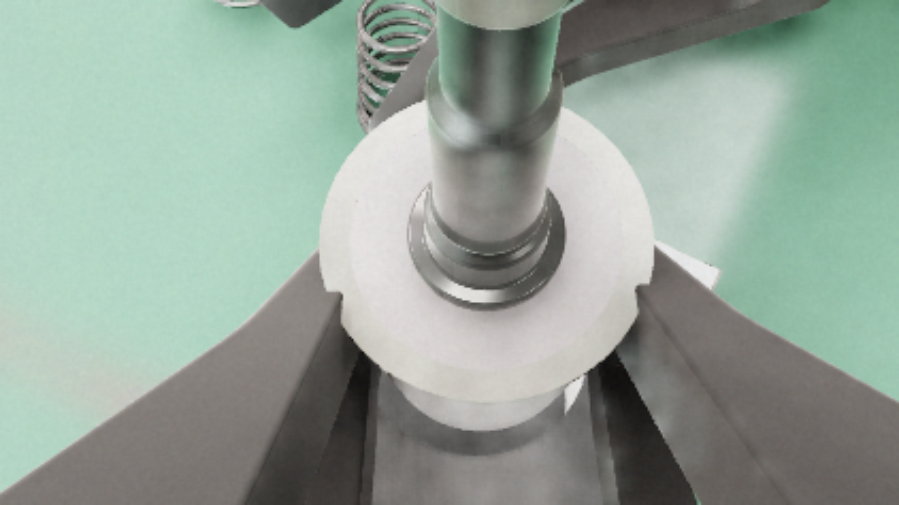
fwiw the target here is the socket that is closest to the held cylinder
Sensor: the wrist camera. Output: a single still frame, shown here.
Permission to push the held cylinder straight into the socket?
No. Tilt the held cylinder's upper end 2° away from the camera, pivoting on its lower end. Then push it straight in.
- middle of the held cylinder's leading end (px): x=480, y=334
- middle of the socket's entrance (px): x=474, y=342
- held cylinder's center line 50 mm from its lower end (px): x=491, y=148
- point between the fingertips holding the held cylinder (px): x=479, y=258
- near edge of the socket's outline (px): x=467, y=456
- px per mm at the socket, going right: 7.8
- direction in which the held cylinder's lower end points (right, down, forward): [0.01, 0.30, 0.95]
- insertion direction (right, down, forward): [0.01, 0.34, 0.94]
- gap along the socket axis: 3.1 mm
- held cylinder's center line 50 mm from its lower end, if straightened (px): x=494, y=122
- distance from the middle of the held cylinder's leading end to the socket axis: 0.7 mm
